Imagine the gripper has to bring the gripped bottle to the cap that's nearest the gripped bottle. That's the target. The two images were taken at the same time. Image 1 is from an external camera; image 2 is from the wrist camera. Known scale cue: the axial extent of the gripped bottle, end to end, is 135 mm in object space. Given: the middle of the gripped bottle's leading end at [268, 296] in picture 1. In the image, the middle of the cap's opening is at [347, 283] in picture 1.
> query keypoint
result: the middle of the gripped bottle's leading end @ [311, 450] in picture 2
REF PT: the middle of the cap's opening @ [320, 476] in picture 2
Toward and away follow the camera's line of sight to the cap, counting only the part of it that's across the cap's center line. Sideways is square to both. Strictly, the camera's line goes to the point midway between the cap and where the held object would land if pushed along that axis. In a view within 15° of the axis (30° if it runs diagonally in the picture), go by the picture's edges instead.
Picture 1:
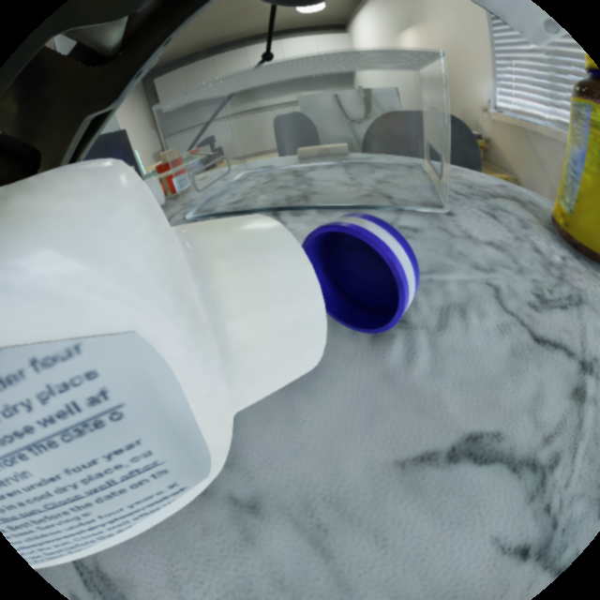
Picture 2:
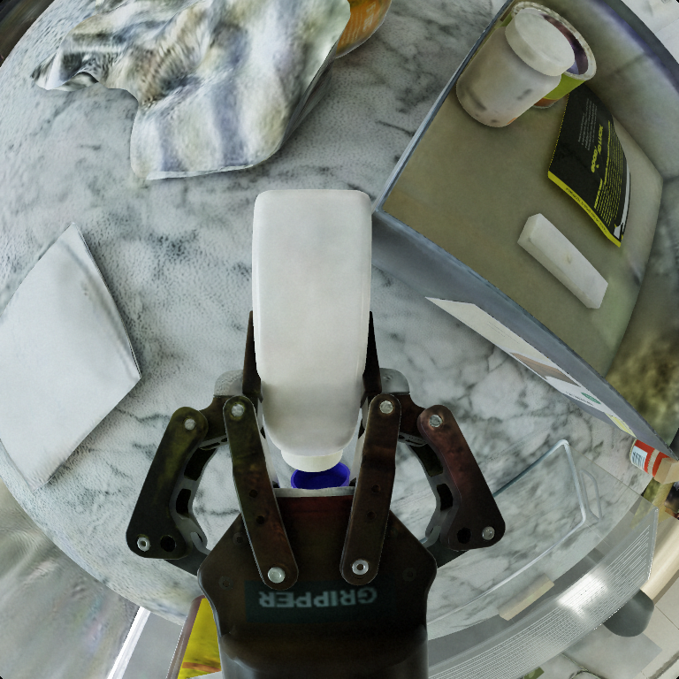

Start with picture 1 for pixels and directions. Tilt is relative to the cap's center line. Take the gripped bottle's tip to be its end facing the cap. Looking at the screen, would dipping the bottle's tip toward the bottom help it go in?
No

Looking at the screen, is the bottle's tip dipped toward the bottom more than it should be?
Yes

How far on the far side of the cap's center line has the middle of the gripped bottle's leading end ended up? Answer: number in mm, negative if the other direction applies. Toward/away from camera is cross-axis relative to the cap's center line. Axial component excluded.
-12.3

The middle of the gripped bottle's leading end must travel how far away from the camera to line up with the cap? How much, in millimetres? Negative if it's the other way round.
12.3

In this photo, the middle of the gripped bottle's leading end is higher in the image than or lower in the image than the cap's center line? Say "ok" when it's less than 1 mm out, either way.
Higher

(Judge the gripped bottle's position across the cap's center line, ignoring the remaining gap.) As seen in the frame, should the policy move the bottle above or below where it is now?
Below
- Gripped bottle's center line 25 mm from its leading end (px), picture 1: [153, 339]
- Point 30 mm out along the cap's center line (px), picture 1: [283, 343]
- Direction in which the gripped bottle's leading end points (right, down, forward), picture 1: [0.77, -0.31, 0.56]
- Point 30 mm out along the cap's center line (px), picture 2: [312, 437]
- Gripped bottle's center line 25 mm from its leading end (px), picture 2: [311, 415]
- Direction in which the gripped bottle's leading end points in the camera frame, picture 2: [-0.04, 0.91, 0.41]
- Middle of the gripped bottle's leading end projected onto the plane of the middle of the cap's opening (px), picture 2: [320, 491]
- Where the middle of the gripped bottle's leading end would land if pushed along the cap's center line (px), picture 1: [347, 237]
